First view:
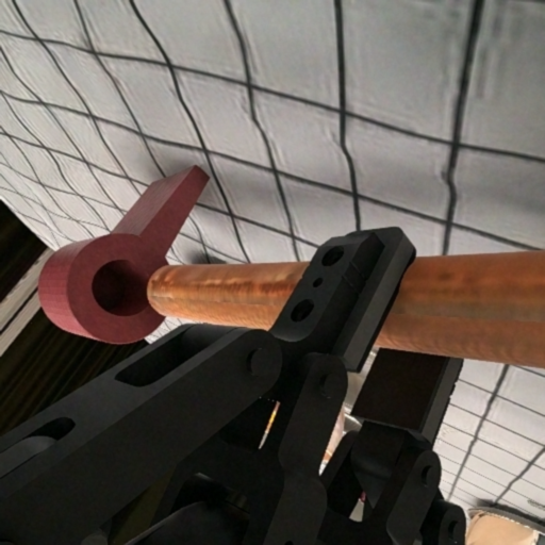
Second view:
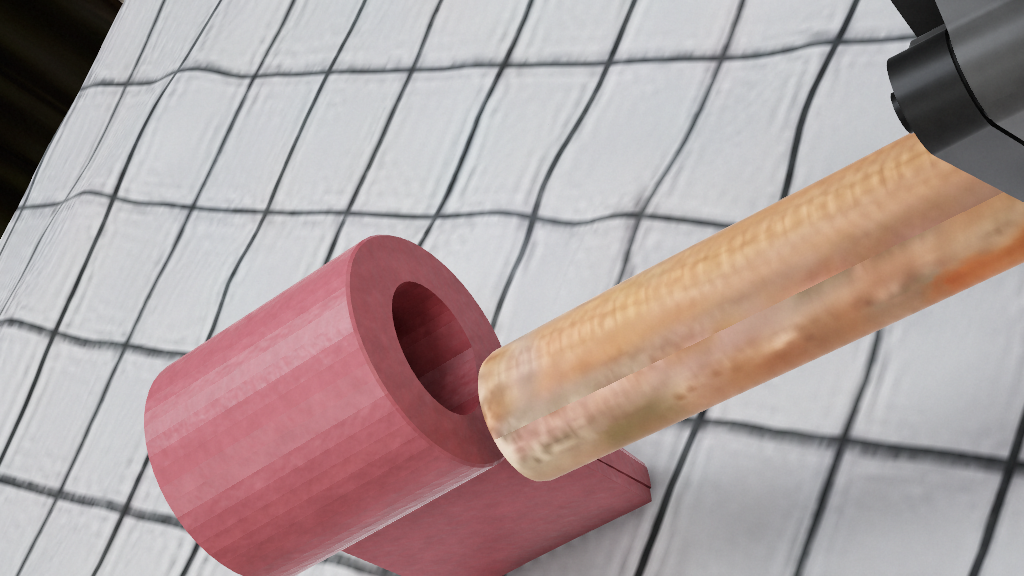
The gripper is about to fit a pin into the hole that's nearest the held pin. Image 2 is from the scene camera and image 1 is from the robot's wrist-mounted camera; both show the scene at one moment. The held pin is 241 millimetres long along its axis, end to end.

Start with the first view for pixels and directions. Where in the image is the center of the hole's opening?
[123, 288]
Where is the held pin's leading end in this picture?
[171, 290]
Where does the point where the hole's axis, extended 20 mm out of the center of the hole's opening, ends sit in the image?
[140, 288]
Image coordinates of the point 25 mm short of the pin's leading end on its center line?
[199, 292]
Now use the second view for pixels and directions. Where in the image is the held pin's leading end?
[514, 419]
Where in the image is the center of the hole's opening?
[437, 347]
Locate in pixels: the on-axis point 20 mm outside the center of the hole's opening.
[519, 298]
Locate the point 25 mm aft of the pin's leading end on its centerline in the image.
[624, 365]
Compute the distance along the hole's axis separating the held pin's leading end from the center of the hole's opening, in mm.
8 mm
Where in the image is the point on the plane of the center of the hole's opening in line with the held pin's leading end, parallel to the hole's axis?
[480, 439]
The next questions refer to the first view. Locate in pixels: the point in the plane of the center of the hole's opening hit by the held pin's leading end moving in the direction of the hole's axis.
[164, 290]
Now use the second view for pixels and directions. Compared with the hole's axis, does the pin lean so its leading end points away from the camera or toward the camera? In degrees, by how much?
away, 1 degree
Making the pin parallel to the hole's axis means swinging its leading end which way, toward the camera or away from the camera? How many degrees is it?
toward, 1 degree
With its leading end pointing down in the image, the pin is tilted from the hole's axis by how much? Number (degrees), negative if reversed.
-3
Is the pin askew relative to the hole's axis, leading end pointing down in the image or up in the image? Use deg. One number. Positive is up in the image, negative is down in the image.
3
